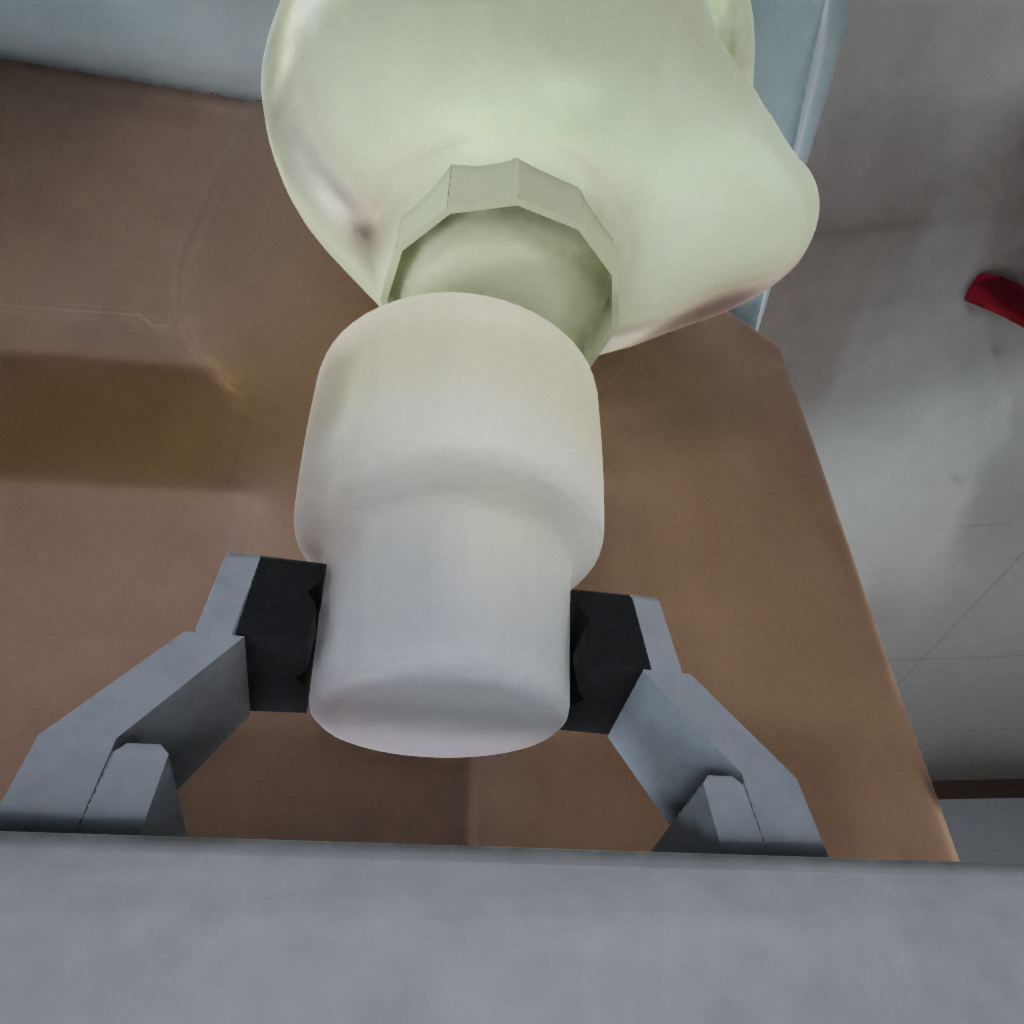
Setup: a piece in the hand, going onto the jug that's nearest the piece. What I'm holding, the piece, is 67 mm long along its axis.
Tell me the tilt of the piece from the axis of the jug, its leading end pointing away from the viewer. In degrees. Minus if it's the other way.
+1.0
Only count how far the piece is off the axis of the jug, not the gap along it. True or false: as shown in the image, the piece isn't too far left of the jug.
False
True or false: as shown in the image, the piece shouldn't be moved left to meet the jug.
True
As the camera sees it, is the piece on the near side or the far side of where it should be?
the far side
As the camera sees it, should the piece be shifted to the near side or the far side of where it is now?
the near side
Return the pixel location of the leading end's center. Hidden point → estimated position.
[459, 406]
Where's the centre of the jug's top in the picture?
[501, 313]
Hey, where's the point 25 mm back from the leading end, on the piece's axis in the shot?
[453, 500]
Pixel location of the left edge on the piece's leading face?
[320, 399]
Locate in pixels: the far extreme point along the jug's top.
[495, 399]
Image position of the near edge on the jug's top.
[510, 197]
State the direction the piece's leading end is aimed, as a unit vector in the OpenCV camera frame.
[0.00, -0.80, 0.59]
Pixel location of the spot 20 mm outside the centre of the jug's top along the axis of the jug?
[500, 378]
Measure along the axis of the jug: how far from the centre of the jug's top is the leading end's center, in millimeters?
18.5 mm
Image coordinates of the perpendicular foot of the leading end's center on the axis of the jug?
[500, 372]
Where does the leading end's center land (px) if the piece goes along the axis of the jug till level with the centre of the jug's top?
[463, 347]
